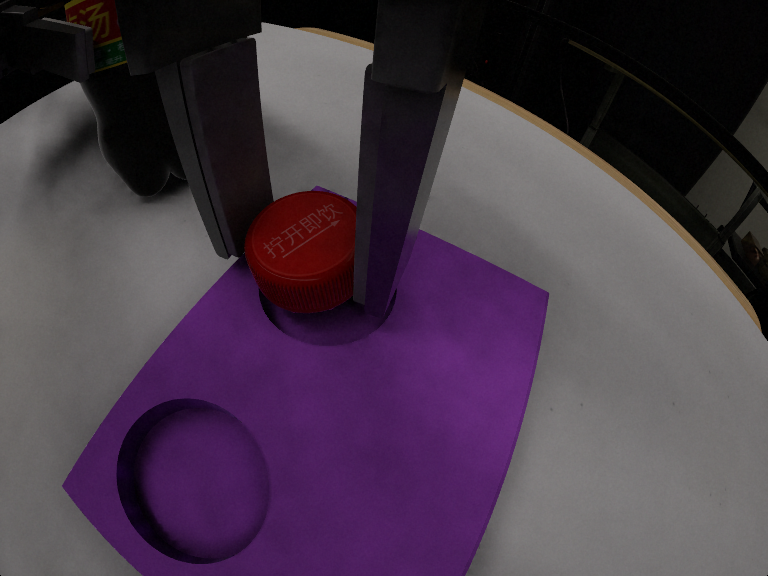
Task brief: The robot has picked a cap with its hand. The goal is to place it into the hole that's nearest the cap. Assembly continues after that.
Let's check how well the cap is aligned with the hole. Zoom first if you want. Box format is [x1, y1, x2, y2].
[190, 130, 470, 410]
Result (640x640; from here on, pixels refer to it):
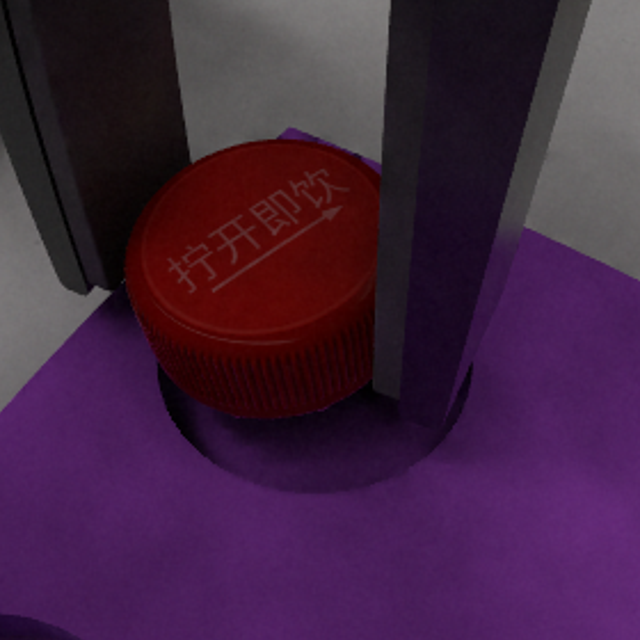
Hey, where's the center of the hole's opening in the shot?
(314, 348)
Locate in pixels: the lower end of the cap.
(277, 302)
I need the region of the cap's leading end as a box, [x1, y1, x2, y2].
[150, 205, 408, 420]
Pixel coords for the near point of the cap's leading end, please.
(278, 421)
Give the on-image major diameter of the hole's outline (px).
315 px
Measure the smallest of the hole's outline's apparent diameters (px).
256 px
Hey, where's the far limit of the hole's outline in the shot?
(312, 235)
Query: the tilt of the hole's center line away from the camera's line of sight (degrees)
36.6°
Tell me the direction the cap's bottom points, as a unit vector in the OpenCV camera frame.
[-0.05, 0.51, 0.86]
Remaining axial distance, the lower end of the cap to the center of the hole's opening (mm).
2.1 mm
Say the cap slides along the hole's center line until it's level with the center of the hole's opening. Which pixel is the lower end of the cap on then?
(277, 314)
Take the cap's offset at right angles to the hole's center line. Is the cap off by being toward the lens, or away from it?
Away from the lens, 5.0 mm.
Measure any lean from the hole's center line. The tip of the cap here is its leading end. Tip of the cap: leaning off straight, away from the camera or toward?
Away
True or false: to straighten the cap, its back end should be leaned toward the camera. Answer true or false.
false
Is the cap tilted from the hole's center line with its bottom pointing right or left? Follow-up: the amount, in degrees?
right, 6.2°
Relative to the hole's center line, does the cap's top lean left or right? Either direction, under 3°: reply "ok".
left
